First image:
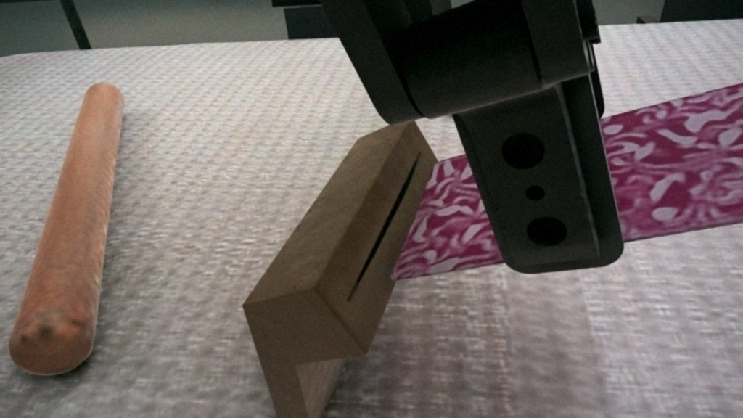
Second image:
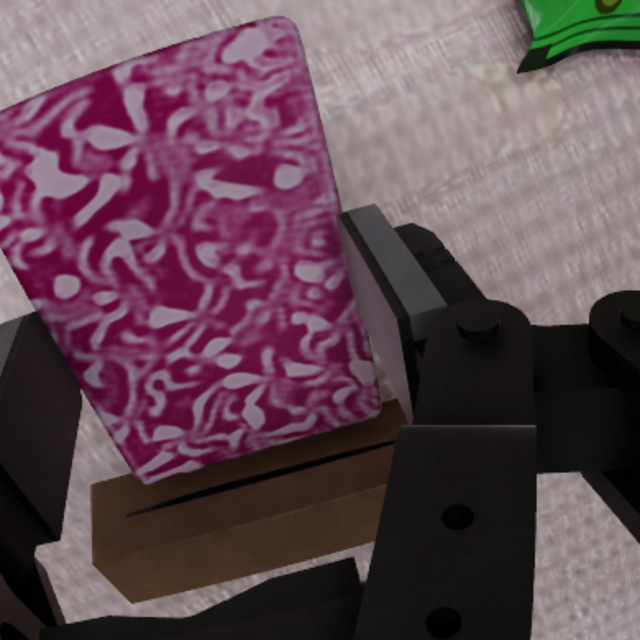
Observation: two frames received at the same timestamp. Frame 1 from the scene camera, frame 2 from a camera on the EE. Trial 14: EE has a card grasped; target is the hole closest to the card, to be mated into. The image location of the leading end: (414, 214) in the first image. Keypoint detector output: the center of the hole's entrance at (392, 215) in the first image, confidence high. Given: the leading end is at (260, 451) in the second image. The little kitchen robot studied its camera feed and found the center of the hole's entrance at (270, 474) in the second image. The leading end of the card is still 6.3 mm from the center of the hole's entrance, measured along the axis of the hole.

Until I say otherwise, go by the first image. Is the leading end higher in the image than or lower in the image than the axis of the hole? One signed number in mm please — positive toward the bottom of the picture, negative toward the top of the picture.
2
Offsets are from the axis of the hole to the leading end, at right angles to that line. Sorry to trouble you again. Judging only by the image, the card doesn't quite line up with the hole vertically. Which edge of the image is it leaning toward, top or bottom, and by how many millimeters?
Bottom, 2 mm
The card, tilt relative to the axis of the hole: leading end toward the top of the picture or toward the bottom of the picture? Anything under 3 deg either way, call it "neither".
up
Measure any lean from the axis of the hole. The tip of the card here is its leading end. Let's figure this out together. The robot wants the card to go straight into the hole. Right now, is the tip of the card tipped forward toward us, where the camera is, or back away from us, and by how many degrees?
Forward toward us, 4.1 degrees.
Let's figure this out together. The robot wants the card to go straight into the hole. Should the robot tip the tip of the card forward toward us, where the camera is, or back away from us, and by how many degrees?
Back away from us, 4.1 degrees.
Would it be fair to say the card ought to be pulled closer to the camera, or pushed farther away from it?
pulled
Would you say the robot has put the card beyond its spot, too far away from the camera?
Yes
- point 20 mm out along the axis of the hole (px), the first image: (452, 195)
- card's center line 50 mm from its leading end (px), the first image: (602, 173)
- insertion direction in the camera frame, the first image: [-0.79, 0.27, 0.54]
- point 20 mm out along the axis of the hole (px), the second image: (249, 421)
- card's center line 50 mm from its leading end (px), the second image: (185, 264)
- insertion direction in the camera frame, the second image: [0.21, 0.63, 0.75]
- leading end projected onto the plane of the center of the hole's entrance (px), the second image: (266, 466)
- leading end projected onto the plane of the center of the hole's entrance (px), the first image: (396, 220)
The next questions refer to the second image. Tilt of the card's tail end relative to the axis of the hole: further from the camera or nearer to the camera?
further
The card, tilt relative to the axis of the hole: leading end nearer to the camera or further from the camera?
nearer
